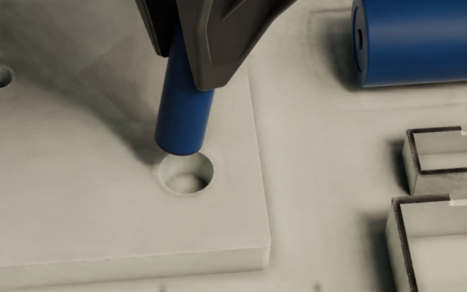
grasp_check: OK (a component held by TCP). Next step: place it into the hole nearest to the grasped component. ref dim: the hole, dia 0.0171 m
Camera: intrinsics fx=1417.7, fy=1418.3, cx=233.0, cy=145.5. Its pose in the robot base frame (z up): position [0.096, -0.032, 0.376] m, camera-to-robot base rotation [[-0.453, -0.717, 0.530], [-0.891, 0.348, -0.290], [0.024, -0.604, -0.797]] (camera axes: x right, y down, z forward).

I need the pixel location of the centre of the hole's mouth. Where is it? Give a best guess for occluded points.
(186, 171)
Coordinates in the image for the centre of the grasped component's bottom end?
(178, 139)
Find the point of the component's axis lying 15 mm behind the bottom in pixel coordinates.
(185, 104)
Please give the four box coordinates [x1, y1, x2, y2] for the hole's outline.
[159, 149, 213, 193]
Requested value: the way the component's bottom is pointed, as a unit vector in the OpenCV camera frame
[-0.17, 0.70, 0.70]
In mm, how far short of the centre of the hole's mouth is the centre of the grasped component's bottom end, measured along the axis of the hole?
13.6 mm
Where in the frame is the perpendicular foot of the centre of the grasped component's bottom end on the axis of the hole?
(186, 145)
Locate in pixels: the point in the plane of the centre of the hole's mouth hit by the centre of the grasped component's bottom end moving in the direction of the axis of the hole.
(178, 164)
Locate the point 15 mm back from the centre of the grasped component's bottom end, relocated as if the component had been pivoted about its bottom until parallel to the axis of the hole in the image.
(178, 109)
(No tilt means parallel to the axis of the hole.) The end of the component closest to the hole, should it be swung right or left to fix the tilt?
It should be swung right.
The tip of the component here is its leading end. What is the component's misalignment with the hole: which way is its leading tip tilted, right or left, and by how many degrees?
Left, 9 degrees
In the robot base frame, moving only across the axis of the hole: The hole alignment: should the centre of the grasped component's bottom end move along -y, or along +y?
-y
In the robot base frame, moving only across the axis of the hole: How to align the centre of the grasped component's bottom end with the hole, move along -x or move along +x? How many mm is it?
3.3 mm -x
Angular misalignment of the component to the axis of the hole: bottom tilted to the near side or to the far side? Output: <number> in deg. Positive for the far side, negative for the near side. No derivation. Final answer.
-7
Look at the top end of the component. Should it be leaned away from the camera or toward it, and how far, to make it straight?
Toward the camera, 7 degrees
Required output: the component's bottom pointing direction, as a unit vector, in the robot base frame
[-0.05, 0.19, -0.98]
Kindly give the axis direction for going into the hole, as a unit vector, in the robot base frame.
[0.00, 0.00, -1.00]
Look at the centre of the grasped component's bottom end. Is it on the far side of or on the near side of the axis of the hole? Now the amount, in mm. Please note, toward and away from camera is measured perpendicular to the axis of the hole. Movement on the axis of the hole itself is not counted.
2.5 mm to the far side
